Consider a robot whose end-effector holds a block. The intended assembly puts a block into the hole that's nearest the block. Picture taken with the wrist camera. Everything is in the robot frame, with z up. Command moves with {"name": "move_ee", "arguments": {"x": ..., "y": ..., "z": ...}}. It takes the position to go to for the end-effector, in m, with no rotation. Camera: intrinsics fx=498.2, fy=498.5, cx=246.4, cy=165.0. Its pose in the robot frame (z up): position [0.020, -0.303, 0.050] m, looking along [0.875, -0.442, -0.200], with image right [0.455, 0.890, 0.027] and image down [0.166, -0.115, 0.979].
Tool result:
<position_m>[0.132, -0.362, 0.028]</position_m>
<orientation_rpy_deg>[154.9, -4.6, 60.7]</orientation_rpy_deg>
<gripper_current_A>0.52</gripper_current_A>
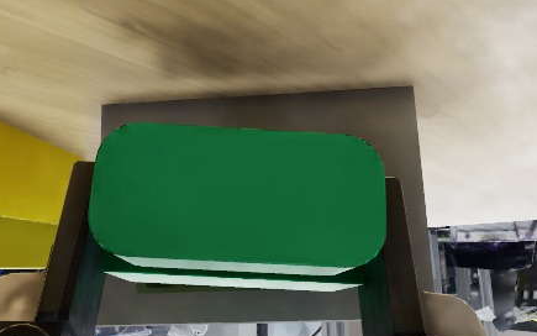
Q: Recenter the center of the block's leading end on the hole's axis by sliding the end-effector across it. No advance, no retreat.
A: {"name": "move_ee", "arguments": {"x": 0.132, "y": -0.363, "z": 0.028}}
